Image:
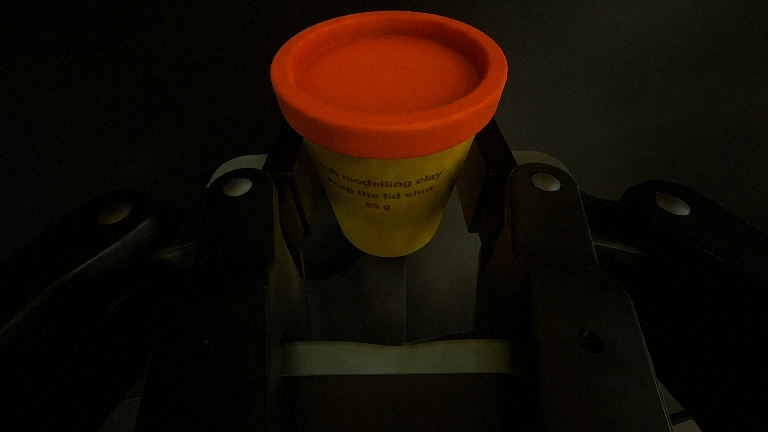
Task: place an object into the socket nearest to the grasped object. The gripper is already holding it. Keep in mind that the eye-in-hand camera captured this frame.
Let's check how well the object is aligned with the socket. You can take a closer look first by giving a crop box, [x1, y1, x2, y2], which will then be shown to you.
[220, 0, 620, 400]
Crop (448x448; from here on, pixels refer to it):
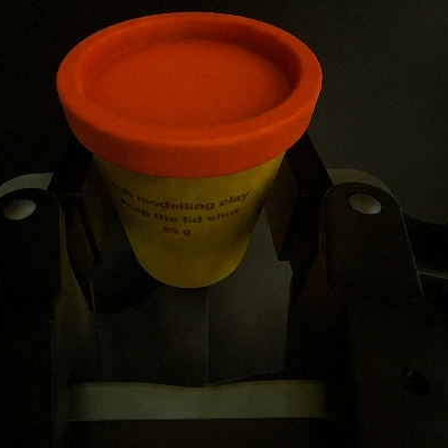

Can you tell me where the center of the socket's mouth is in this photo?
(111, 251)

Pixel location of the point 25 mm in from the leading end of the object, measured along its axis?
(188, 178)

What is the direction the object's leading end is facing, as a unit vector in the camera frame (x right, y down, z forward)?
[0.02, 0.60, 0.80]

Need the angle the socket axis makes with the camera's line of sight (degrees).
29.7°

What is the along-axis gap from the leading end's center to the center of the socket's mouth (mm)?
8.8 mm

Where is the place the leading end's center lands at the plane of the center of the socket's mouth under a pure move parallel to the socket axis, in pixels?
(189, 249)

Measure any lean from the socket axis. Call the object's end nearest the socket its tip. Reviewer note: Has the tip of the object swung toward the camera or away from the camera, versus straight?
The tip has swung 8.7° toward the camera.

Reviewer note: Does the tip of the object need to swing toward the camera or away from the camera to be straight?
The tip needs to swing 8.7° away from the camera.

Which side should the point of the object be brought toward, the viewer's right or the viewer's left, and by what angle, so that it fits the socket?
The viewer's right, 3.0°

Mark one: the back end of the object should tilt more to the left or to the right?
left
